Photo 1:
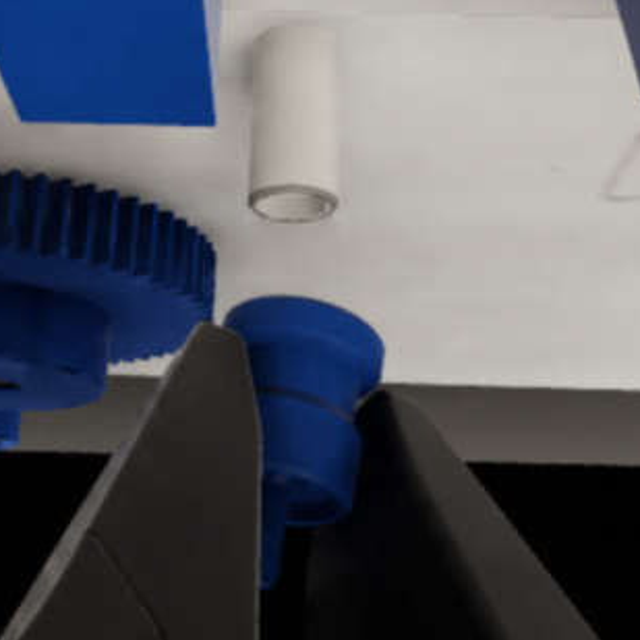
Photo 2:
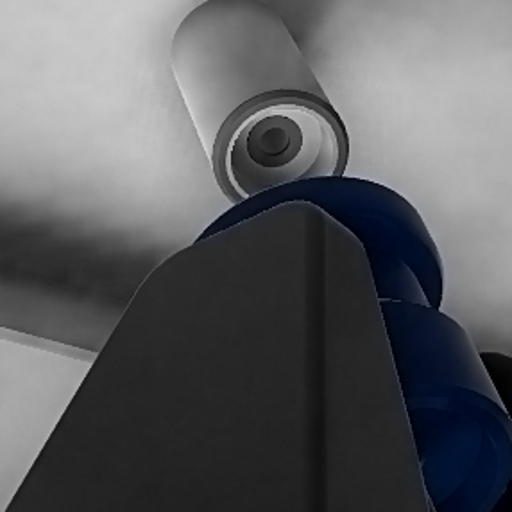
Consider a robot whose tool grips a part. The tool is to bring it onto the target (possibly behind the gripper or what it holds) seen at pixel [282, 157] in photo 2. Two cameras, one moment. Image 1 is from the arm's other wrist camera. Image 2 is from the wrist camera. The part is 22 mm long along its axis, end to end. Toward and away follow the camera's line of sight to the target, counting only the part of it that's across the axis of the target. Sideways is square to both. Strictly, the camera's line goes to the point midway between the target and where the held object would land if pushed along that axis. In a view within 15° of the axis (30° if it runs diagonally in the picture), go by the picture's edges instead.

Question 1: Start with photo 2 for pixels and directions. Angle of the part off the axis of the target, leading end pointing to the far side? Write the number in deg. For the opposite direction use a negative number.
-15.2

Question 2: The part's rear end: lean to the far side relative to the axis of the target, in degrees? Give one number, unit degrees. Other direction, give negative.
15.2
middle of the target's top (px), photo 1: [292, 207]
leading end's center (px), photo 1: [304, 334]
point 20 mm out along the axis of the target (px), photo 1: [287, 421]
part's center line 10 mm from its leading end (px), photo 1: [282, 439]
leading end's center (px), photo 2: [298, 273]
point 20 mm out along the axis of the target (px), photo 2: [365, 326]
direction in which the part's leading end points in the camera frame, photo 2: [-0.21, -0.59, 0.78]
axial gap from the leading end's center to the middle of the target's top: 12.6 mm
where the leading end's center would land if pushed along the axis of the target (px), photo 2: [253, 173]
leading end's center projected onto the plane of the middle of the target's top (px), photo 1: [306, 202]
